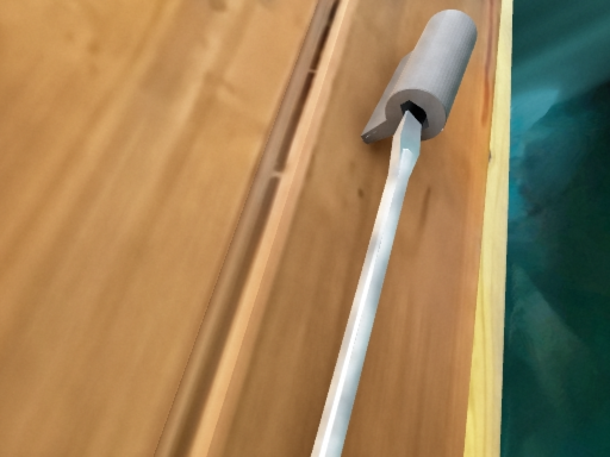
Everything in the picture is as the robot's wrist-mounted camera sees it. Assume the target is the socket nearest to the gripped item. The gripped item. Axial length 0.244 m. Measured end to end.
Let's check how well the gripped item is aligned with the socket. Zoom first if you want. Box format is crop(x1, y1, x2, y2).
crop(350, 70, 470, 190)
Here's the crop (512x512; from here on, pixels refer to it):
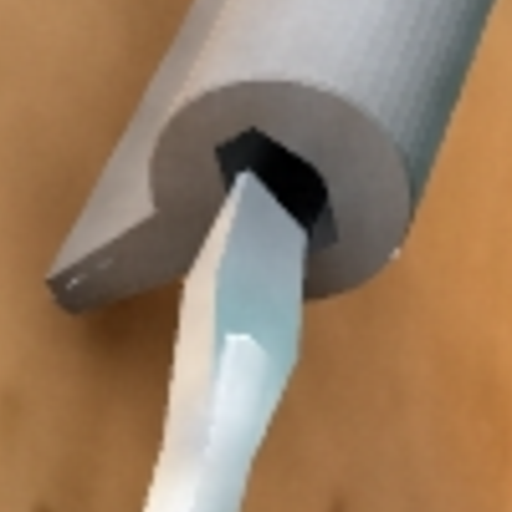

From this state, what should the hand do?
Tilt the gripped item's back end 7° to the left and 7° nearer to the camera, pivoting on its leading end. Move the gripped item 1 mm further from the camera. Then push it straight in.
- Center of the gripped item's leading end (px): [272, 204]
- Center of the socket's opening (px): [277, 194]
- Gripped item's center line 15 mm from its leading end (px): [233, 351]
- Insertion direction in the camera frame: [0.37, -0.69, 0.62]
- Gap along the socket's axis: 2 mm
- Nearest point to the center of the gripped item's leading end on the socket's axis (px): [270, 211]
